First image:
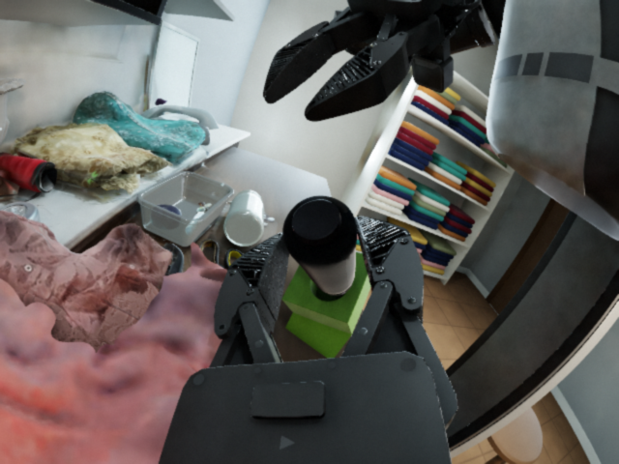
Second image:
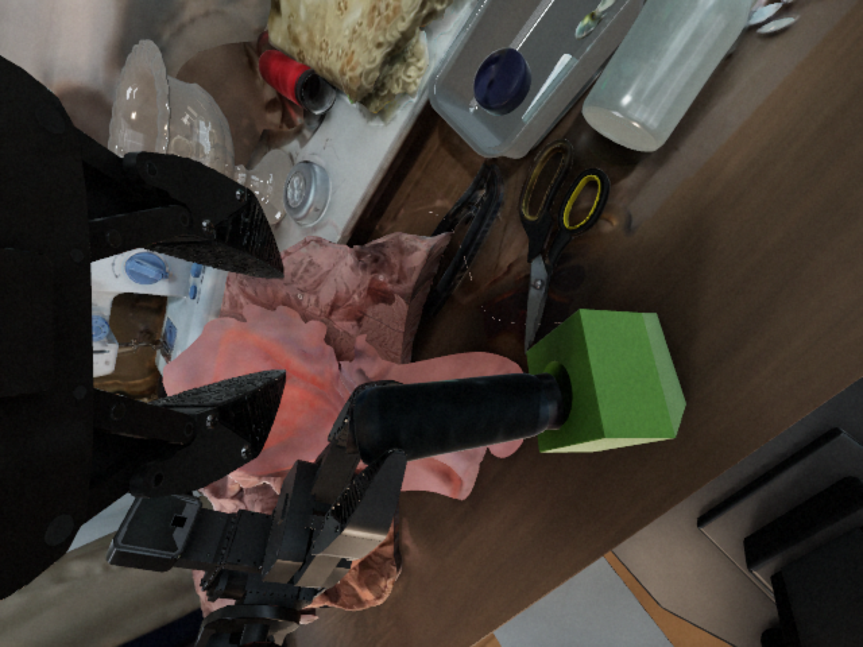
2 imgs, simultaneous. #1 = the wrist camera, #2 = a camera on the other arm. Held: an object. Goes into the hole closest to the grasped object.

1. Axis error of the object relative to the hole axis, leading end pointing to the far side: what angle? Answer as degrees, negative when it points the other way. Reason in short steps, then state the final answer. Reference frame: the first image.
If it were straight, the object would be seen about 28° from end-on
It's seen about 17° from end-on
Its rear end leans 28 - 17 = 11° to the near side, so its leading end points to the far side
Answer: 11
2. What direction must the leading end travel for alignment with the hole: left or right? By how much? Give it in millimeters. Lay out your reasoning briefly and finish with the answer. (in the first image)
Leading end at (335, 278), hole at (329, 282)
Gap along the axis ≈ 5.0 mm
Pushed straight in, it lands at (336, 280)
Its miss has a component of 6.5 px right
Scale that way ≈ 0.95 px/mm
Offset = 6.5 / 0.95 = 6.8 mm
Answer: Left, 6.8 mm
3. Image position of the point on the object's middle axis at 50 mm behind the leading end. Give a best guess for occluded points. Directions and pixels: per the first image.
(330, 263)
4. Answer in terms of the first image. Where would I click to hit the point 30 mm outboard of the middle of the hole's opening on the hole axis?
(324, 269)
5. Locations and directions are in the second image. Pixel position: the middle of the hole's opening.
(555, 393)
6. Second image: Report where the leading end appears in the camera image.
(552, 400)
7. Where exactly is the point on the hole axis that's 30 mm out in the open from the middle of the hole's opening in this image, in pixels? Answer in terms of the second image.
(512, 392)
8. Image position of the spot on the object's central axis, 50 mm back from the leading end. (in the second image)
(477, 411)
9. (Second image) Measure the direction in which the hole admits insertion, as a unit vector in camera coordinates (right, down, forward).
[0.98, 0.05, 0.18]
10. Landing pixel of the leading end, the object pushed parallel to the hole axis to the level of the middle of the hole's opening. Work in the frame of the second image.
(559, 400)
